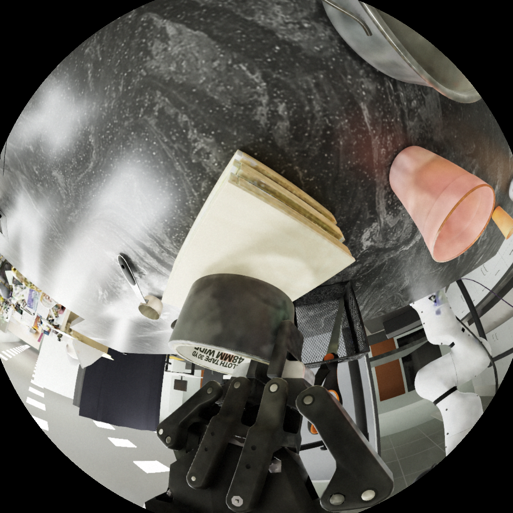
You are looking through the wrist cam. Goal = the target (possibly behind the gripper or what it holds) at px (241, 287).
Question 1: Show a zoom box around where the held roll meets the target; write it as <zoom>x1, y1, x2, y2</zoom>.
<zoom>110, 100, 420, 410</zoom>
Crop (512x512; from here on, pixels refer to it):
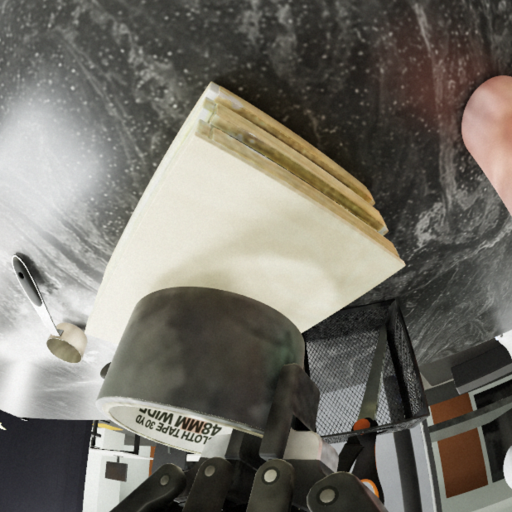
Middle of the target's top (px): (217,309)
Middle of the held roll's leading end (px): (215,343)
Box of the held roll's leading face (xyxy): [133, 285, 304, 380]
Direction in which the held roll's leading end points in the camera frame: [0.16, -0.69, 0.70]
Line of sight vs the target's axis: 58 deg
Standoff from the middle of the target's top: 16.7 mm
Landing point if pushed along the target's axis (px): (216,314)

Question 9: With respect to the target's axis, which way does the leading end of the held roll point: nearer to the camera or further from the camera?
Further

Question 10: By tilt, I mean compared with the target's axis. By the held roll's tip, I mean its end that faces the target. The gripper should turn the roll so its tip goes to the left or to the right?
So the tip goes to the left.

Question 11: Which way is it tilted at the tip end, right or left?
right

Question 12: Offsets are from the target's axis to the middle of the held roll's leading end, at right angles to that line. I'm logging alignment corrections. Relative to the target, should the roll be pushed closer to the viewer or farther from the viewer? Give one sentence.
It should be pushed closer to the viewer.

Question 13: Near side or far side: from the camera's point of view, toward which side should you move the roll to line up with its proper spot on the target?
Near side
